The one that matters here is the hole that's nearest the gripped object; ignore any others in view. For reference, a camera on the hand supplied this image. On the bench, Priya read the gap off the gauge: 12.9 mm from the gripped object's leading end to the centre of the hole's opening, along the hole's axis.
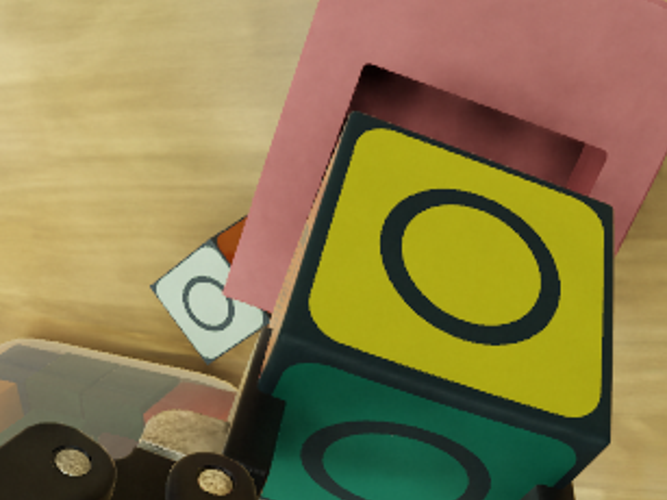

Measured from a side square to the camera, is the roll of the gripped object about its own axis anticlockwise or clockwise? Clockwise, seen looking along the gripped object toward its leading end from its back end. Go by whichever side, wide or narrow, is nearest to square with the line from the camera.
clockwise
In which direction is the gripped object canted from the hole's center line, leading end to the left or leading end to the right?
right
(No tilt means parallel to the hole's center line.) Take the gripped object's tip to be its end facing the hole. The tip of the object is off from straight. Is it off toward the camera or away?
toward
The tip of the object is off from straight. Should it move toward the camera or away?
away
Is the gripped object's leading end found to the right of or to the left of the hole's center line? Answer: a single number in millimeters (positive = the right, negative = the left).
-0.5
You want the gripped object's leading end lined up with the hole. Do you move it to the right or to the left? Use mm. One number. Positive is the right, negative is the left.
0.5
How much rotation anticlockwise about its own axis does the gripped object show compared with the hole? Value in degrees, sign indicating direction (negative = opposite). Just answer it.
-1
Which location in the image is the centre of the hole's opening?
(442, 218)
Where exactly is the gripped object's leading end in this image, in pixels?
(438, 246)
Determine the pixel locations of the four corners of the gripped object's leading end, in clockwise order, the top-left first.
(351, 105), (617, 204), (507, 357), (283, 279)
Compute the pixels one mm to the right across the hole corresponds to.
4.6
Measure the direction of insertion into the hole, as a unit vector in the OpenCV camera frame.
[0.12, -0.37, 0.92]
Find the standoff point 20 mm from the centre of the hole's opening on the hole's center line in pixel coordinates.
(440, 263)
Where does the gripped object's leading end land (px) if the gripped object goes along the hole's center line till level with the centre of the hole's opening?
(440, 217)
